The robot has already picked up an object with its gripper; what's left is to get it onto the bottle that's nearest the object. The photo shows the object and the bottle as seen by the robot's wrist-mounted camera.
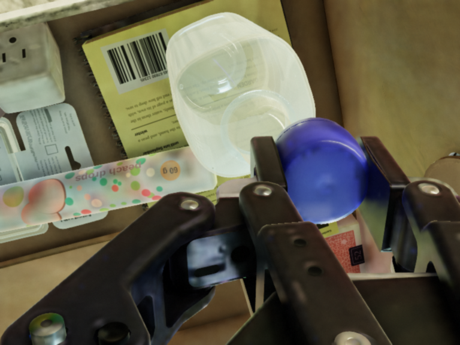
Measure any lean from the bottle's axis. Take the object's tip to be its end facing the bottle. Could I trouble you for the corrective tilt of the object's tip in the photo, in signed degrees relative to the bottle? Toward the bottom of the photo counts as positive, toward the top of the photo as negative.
+3°
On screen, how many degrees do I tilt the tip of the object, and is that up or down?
3°, down
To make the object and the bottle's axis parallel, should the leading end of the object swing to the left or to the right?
left
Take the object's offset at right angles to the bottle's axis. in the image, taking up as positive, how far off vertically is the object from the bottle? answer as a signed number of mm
+4.1 mm
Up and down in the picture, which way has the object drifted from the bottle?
Up
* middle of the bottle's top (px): (268, 142)
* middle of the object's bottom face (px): (311, 156)
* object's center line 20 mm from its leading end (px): (322, 182)
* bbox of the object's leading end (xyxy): [269, 116, 353, 193]
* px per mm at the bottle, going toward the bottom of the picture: 2.4
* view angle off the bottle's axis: 22 degrees
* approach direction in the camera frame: [-0.14, -0.37, 0.92]
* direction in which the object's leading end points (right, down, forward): [-0.03, -0.43, 0.90]
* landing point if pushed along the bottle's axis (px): (290, 131)
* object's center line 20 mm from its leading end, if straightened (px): (330, 179)
